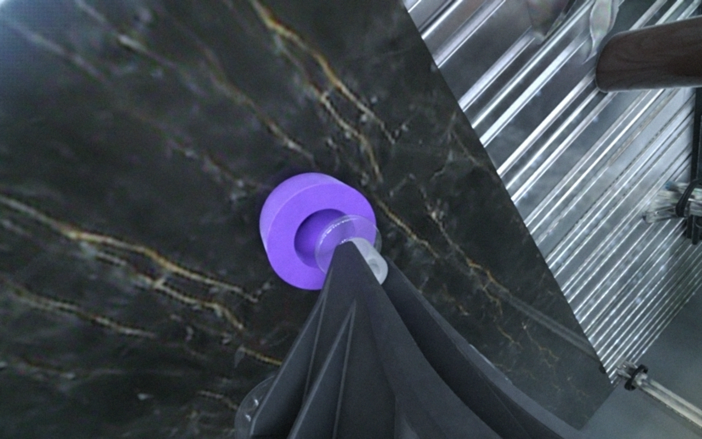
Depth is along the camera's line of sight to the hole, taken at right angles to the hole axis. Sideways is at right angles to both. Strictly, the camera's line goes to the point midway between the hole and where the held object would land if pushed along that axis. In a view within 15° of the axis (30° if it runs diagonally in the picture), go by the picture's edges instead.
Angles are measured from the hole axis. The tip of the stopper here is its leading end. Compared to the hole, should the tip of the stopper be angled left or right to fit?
Left.
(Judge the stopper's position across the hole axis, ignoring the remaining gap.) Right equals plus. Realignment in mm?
-6.3 mm
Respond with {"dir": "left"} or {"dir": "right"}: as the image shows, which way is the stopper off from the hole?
{"dir": "right"}
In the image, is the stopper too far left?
No
